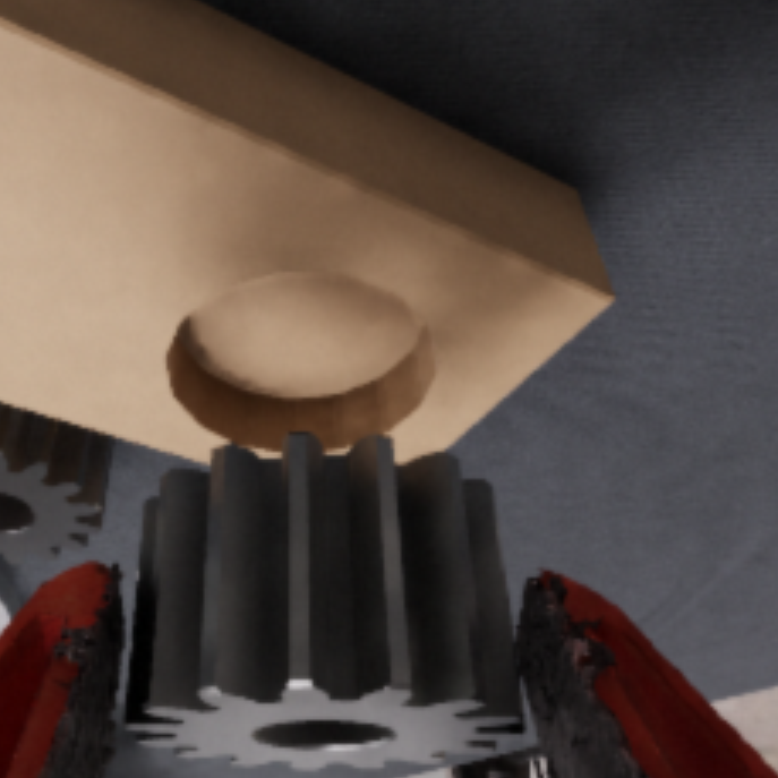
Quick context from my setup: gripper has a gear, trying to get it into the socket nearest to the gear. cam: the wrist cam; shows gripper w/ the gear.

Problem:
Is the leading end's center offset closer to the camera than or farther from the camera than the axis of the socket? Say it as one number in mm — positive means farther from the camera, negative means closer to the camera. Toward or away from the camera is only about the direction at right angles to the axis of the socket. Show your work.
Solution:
Leading end at [319, 515], socket at [301, 373]
Gap along the axis ≈ 36.7 mm
Pushed straight in, it lands at [311, 306]
Its miss has a component of 66.0 px closer to the camera
Scale that way ≈ 4.45 px/mm
Offset = 66.0 / 4.45 = 14.8 mm
=> -14.8

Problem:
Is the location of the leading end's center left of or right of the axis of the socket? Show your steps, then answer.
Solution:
Leading end at [319, 515], socket at [301, 373]
Gap along the axis ≈ 36.7 mm
Pushed straight in, it lands at [311, 306]
Its miss has a component of 12.2 px right
Scale that way ≈ 6.41 px/mm
Offset = 12.2 / 6.41 = 1.9 mm
=> Right

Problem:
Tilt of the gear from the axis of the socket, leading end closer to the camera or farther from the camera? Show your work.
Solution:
If it were straight, the gear would be seen about 58° from end-on
It's seen about 66° from end-on
Its back end leans 66 - 58 = 8° farther from the camera, so its leading end points closer to the camera
=> Closer

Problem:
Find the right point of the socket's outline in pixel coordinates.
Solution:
[437, 369]

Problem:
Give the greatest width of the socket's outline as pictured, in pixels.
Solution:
268 px

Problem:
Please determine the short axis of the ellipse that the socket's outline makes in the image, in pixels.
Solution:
180 px

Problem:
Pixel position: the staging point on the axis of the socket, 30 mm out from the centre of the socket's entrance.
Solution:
[305, 532]

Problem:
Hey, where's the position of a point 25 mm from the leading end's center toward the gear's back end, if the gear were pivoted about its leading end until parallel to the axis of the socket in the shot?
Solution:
[326, 720]

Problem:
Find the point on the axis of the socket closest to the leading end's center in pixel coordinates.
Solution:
[306, 575]

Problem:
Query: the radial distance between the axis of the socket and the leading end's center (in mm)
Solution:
15.0 mm
